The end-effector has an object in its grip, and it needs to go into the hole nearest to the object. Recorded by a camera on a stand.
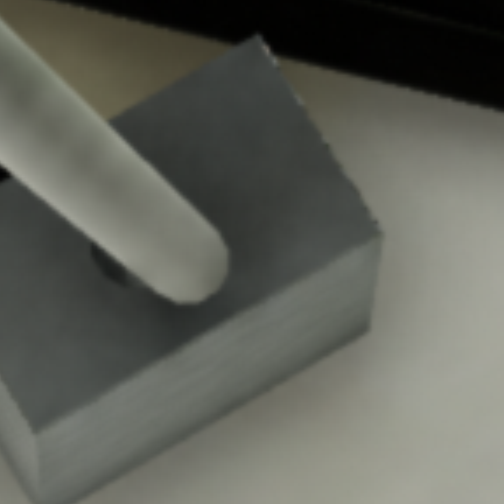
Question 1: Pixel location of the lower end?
(187, 261)
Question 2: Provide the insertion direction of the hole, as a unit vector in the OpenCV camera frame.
[0.06, 0.26, 0.96]
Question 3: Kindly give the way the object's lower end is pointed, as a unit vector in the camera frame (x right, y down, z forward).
[0.18, 0.12, 0.98]
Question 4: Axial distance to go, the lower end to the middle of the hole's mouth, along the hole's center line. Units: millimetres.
Hard to tell from nearly end-on: about 0 to 18 mm. A look from the side would settle it.
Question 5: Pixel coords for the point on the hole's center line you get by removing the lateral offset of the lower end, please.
(138, 231)
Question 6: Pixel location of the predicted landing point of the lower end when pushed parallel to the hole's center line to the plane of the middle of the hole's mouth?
(186, 272)
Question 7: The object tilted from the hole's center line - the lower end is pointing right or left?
Right
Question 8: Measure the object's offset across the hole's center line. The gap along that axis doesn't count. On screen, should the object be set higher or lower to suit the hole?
higher
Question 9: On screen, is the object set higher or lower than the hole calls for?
lower
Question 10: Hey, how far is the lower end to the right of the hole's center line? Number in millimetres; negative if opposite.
2.4
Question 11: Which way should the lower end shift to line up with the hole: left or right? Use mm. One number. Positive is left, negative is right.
2.4
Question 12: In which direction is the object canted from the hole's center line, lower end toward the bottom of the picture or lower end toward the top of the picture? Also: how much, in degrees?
8° up
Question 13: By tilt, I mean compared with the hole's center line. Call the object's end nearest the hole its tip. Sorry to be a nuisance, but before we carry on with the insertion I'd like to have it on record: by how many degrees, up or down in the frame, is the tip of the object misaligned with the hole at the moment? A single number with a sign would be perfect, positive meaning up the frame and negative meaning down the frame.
+8°
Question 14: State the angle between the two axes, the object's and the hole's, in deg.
10
